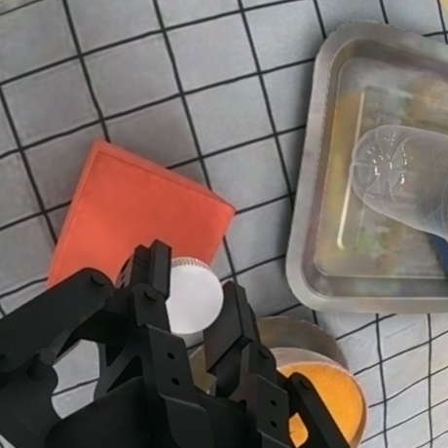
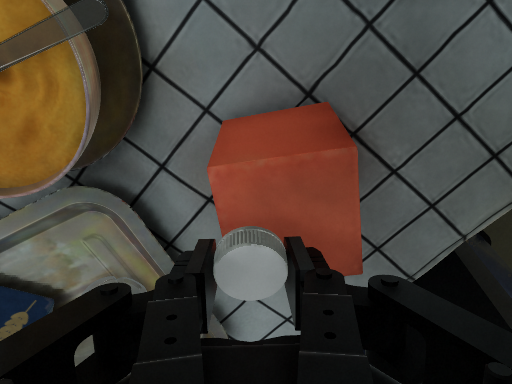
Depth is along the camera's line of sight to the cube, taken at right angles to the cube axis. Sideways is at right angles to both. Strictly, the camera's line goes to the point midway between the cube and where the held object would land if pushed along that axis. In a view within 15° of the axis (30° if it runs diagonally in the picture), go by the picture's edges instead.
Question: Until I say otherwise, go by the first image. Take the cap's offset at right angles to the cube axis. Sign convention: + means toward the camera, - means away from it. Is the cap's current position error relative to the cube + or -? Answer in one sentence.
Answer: The error is -.

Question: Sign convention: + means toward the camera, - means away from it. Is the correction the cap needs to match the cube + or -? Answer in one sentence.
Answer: The correction is +.

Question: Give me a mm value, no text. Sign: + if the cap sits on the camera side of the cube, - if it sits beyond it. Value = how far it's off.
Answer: -15

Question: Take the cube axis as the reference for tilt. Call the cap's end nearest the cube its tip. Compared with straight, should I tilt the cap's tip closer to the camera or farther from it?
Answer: Closer to the camera.

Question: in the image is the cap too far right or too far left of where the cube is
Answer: too far right

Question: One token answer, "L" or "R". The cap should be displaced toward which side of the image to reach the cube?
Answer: L

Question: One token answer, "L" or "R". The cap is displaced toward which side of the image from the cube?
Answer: R
